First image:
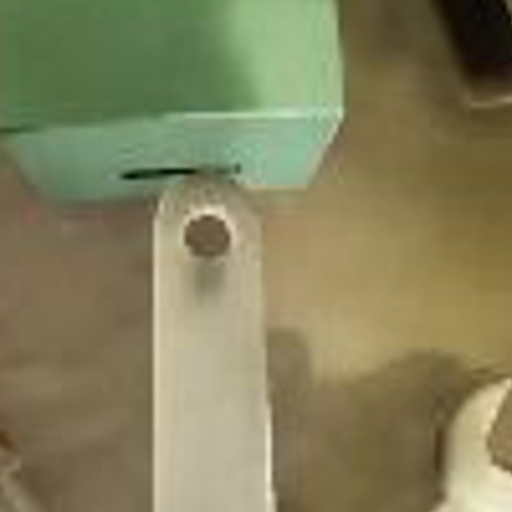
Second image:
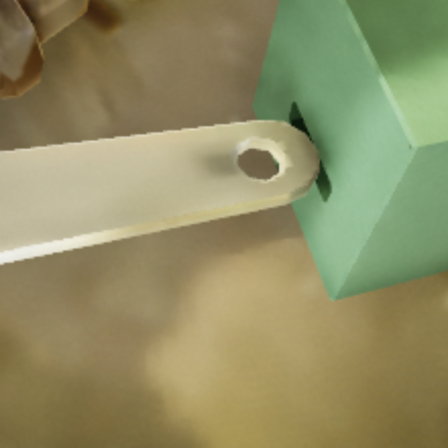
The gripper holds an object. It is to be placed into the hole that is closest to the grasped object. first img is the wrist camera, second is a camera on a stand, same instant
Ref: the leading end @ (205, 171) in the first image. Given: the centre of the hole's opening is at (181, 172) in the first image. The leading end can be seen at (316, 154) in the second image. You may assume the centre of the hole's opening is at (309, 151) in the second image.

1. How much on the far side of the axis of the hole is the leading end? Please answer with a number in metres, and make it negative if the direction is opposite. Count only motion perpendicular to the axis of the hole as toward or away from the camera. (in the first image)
-0.004
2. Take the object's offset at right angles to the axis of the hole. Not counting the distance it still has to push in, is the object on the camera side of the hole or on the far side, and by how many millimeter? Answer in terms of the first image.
On the camera side, 4 mm.
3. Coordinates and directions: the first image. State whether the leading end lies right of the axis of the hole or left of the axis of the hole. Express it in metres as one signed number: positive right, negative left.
0.004
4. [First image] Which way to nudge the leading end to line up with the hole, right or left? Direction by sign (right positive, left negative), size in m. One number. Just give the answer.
-0.004
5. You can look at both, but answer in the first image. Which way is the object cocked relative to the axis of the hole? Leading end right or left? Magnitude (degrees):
Right, 2°
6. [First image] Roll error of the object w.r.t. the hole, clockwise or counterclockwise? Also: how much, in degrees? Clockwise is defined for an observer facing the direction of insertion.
Clockwise, 1°
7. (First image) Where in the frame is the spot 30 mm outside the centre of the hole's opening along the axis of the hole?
(192, 366)
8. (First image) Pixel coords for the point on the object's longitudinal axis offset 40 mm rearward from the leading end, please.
(212, 439)
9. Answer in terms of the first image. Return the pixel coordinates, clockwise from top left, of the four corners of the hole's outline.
(119, 172), (243, 165), (241, 172), (122, 179)
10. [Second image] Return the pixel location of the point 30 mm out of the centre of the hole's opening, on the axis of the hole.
(133, 184)
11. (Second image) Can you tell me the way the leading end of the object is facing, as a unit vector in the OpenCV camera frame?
[0.94, -0.16, 0.31]
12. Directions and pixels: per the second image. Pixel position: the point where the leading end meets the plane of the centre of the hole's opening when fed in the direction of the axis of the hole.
(322, 153)
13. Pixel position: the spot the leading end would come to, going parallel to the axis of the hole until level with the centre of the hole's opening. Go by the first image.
(204, 164)
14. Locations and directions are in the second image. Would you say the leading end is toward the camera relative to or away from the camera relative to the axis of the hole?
Toward
